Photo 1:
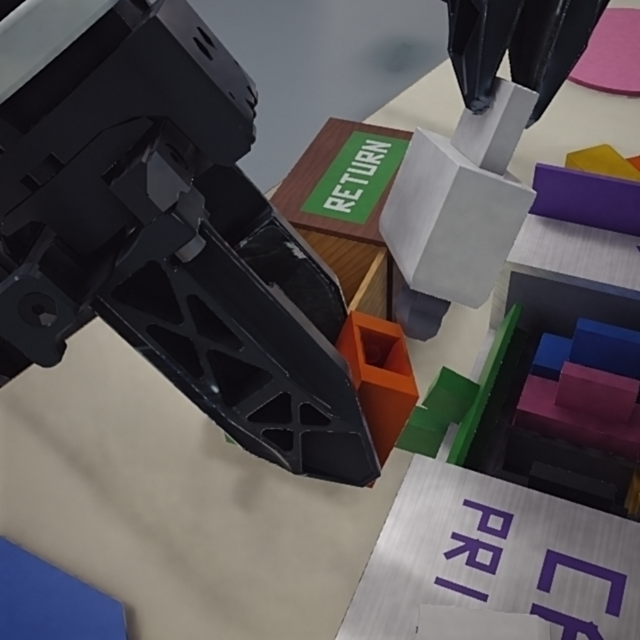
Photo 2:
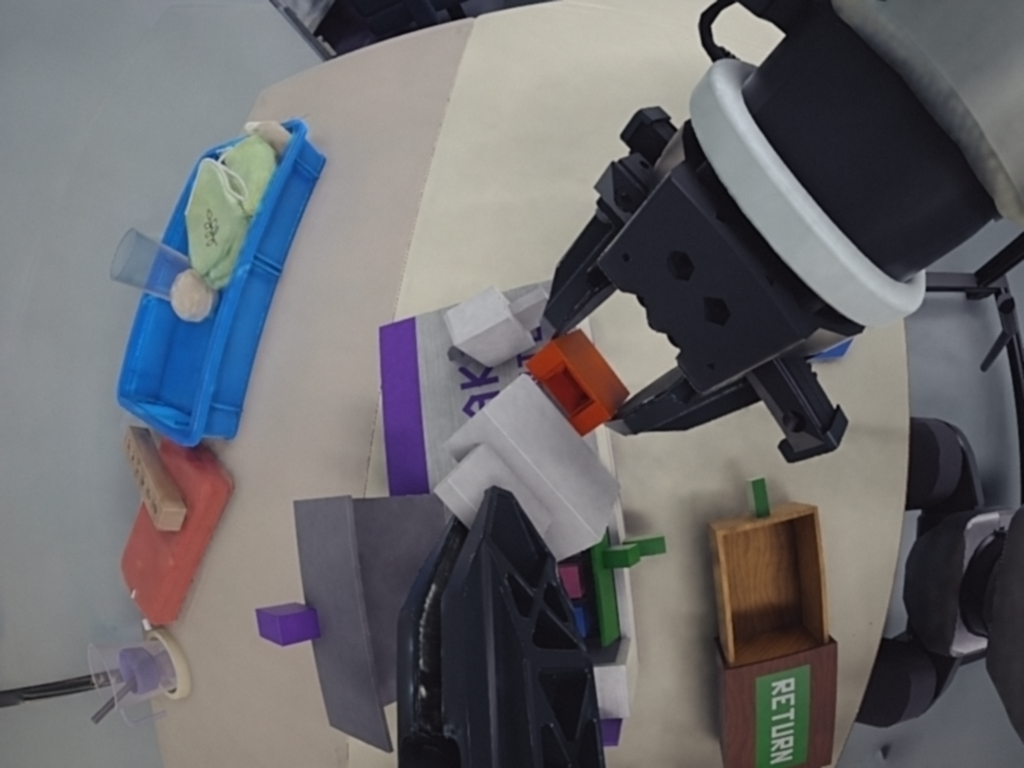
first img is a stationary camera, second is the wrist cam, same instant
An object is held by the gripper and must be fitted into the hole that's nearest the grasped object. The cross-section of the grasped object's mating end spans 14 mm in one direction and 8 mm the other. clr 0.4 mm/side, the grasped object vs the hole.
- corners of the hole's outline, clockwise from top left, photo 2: [541, 379], [562, 362], [592, 400], [570, 417]
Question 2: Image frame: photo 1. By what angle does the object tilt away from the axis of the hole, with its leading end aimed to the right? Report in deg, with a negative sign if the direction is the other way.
3
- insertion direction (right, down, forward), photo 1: [-0.37, 0.82, 0.43]
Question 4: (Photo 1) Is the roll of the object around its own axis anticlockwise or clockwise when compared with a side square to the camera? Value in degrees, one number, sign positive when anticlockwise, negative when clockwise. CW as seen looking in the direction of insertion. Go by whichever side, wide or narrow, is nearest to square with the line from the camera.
19
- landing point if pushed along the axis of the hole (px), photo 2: [558, 395]
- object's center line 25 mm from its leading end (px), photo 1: [452, 232]
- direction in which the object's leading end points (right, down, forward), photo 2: [0.39, -0.36, 0.85]
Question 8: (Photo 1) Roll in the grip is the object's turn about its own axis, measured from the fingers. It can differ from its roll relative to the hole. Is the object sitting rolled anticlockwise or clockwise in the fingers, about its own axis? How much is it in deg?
0 degrees
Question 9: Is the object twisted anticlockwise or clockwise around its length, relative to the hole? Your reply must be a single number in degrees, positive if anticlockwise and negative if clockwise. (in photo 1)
0
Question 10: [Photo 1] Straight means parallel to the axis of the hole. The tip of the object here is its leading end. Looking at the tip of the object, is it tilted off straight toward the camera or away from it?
Toward
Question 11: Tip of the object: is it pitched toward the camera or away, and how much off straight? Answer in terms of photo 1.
Toward, 6°
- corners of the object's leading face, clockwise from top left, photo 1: [392, 315], [417, 323], [428, 345], [402, 337]
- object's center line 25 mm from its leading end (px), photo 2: [520, 438]
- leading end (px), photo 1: [410, 330]
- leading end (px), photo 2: [549, 402]
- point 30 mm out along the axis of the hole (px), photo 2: [526, 421]
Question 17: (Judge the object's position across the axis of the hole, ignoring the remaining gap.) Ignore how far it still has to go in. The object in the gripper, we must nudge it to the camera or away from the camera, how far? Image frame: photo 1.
To the camera, 1.2 mm.
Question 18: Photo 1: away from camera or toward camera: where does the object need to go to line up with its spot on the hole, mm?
toward camera, 1.2 mm
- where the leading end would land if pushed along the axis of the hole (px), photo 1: [397, 355]
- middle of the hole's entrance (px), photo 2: [566, 389]
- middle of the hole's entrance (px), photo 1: [382, 351]
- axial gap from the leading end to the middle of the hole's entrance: 7.4 mm
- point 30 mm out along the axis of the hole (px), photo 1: [436, 241]
